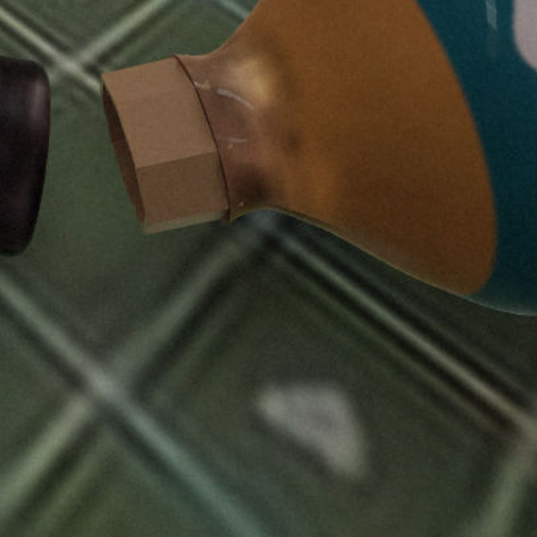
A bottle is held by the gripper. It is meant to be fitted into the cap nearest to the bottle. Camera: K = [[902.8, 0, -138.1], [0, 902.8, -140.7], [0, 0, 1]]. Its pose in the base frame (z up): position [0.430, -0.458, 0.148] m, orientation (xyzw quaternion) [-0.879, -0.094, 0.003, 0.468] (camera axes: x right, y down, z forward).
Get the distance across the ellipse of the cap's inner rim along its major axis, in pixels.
172 px
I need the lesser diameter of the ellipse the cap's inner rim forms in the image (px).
22 px
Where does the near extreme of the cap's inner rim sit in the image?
(46, 161)
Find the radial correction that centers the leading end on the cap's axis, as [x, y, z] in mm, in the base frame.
[0.0, -1.9, -2.6]
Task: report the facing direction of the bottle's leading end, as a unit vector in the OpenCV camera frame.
[-0.97, 0.24, 0.09]
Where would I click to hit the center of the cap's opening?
(34, 157)
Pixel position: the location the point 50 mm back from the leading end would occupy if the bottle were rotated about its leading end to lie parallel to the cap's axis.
(456, 215)
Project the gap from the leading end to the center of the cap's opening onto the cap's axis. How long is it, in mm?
13.2 mm
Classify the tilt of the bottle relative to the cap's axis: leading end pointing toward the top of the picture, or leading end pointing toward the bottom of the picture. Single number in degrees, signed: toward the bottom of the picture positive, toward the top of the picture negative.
22
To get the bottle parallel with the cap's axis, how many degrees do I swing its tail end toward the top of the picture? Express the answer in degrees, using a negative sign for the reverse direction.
-22
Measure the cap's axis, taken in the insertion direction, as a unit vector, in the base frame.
[-1.00, 0.00, -0.01]
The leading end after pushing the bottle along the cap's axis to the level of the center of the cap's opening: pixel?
(37, 137)
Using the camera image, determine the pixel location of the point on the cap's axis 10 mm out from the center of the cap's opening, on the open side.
(98, 169)
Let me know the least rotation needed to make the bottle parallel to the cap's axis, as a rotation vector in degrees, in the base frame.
[0, 19, -13]
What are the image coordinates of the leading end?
(121, 153)
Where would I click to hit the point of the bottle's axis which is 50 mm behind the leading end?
(449, 83)
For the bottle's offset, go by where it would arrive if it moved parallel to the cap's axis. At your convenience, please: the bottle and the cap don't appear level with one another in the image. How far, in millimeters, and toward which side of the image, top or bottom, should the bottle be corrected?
Toward the bottom, 3.1 mm
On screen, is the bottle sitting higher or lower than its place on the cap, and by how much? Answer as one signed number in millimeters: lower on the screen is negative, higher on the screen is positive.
+3.1 mm
